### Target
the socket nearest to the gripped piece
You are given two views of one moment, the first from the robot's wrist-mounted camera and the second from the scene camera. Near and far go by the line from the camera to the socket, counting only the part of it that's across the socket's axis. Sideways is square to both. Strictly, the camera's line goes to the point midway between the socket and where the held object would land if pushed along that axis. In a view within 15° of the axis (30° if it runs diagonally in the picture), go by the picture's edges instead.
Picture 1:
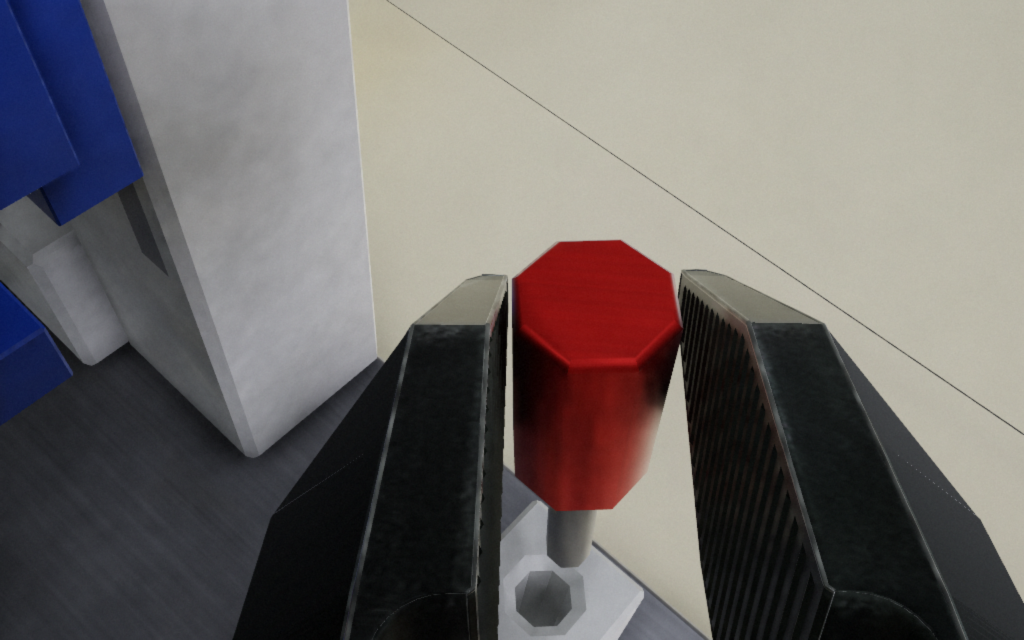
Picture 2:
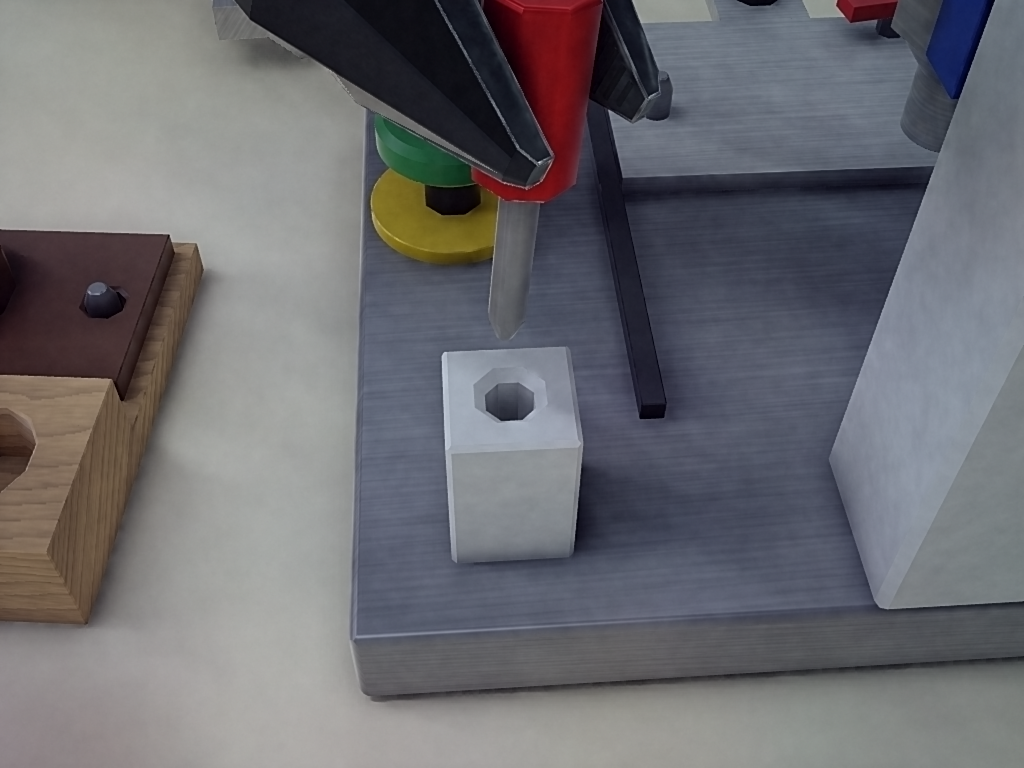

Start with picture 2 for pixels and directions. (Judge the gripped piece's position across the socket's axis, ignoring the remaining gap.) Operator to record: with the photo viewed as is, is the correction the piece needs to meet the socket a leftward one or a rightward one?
Rightward
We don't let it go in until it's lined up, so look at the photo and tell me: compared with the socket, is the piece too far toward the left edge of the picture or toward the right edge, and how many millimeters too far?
Toward the left edge, 1.1 mm
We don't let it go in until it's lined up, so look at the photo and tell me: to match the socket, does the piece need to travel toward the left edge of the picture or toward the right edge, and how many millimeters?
Toward the right edge, 1.1 mm
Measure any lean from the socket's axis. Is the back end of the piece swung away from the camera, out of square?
Yes
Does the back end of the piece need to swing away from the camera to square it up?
No
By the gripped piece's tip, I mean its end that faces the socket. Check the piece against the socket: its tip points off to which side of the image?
Left
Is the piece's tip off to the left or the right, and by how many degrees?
The left, 4°
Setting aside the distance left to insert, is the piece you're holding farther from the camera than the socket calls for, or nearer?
Nearer
